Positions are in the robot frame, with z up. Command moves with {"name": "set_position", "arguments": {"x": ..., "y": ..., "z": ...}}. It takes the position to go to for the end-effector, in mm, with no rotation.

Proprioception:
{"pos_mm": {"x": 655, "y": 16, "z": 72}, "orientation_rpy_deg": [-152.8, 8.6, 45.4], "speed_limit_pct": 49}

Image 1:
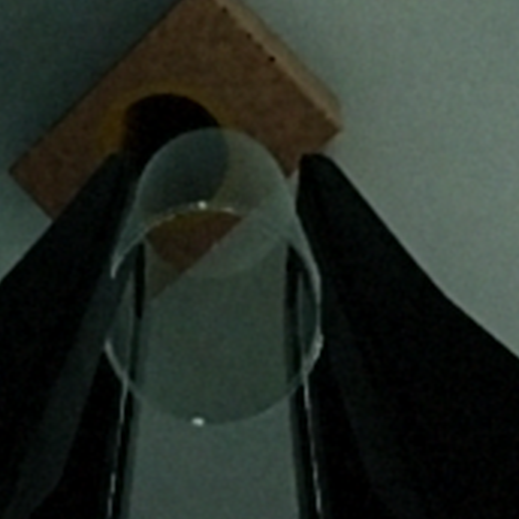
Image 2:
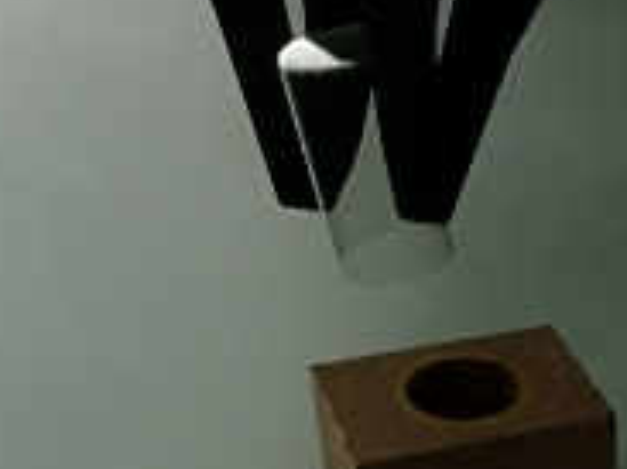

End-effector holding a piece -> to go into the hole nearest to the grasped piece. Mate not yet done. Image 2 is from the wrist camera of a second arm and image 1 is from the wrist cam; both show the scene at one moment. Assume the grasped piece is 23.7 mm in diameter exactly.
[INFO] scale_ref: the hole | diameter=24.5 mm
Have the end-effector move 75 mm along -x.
{"name": "set_position", "arguments": {"x": 580, "y": 16, "z": 72}}
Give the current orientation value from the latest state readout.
[-152.8, 8.6, 45.4]
